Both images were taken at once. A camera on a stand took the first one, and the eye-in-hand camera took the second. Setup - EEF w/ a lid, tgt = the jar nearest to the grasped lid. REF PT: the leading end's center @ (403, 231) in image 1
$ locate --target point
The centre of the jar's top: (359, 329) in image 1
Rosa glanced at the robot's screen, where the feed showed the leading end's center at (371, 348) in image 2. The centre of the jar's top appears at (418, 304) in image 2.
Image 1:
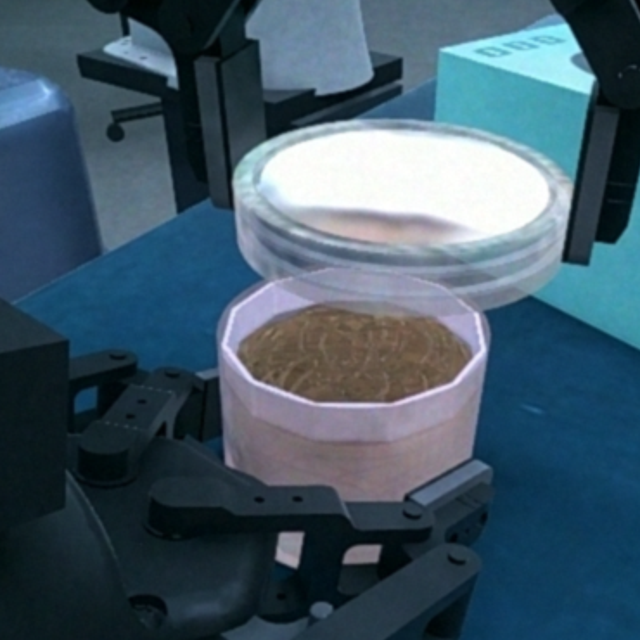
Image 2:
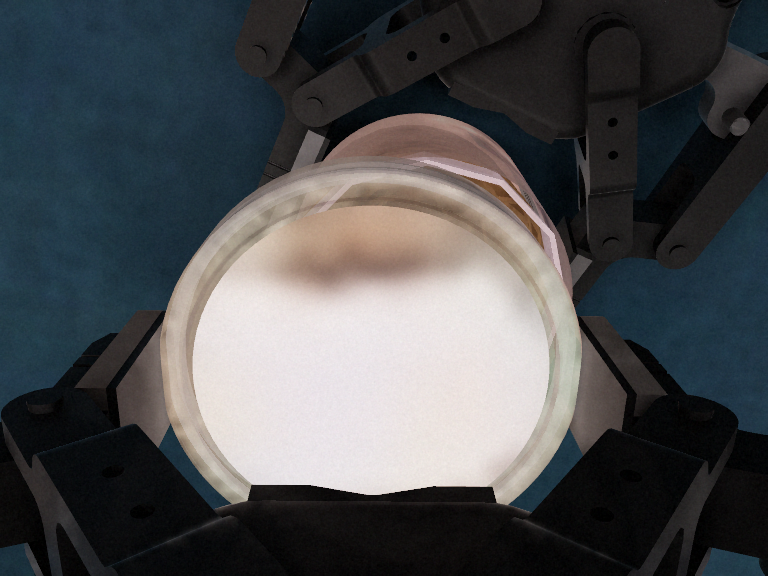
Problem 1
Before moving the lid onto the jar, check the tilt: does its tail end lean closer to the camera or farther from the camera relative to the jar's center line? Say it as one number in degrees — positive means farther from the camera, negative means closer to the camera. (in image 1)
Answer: -1.1
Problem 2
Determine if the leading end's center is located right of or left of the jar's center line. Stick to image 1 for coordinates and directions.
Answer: right
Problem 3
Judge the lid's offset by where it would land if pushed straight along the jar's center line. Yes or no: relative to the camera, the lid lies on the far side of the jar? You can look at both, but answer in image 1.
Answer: No
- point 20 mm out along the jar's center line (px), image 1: (359, 266)
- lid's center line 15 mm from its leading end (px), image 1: (405, 174)
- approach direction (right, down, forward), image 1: [-0.05, 0.80, 0.60]
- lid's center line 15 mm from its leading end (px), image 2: (371, 381)
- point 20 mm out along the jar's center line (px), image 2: (424, 336)
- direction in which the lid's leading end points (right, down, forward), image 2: [-0.02, -0.35, 0.94]
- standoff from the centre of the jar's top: 34 mm
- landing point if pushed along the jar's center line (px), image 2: (370, 289)
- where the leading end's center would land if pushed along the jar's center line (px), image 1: (398, 343)
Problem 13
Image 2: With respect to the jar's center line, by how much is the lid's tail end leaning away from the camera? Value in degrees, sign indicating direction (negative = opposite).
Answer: -1.0
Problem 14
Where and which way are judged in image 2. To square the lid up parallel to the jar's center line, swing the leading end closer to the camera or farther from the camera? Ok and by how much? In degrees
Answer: closer, 1.0°
